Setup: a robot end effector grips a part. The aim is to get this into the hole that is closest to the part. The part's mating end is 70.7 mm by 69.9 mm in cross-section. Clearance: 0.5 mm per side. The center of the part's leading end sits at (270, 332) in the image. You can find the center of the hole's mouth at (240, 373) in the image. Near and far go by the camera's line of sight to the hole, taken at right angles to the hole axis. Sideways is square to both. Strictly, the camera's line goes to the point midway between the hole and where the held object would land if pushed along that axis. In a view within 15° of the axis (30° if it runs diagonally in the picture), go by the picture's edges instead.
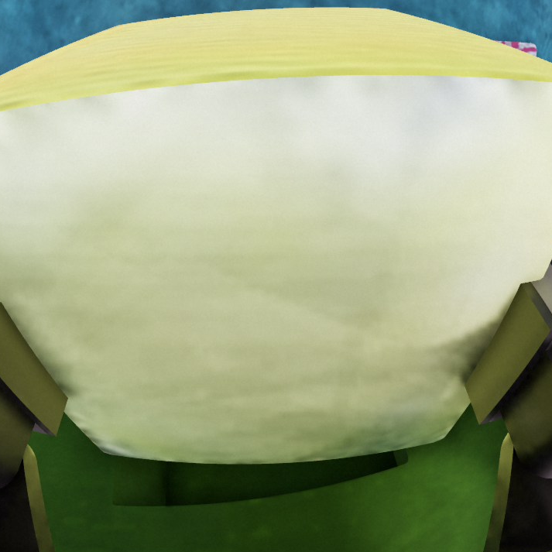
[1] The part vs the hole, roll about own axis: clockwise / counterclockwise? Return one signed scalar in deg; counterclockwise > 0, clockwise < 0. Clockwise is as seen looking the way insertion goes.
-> -5
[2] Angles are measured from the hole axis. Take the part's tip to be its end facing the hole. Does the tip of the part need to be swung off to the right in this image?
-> Yes.
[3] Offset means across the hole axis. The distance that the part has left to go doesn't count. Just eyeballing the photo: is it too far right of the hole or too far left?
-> It's too far right.
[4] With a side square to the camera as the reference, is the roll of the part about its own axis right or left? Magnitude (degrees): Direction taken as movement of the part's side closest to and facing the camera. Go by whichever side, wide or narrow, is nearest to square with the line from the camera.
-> 2° left
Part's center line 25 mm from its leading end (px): (264, 257)
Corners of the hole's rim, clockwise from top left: (137, 305), (337, 255), (413, 461), (111, 505)
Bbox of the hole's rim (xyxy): [111, 255, 413, 505]
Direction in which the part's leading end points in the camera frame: [0.06, 0.86, 0.50]
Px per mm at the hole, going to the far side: 3.0
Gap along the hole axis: 11.2 mm
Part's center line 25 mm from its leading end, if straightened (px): (240, 262)
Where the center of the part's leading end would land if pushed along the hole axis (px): (280, 355)
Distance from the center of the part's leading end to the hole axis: 12.0 mm
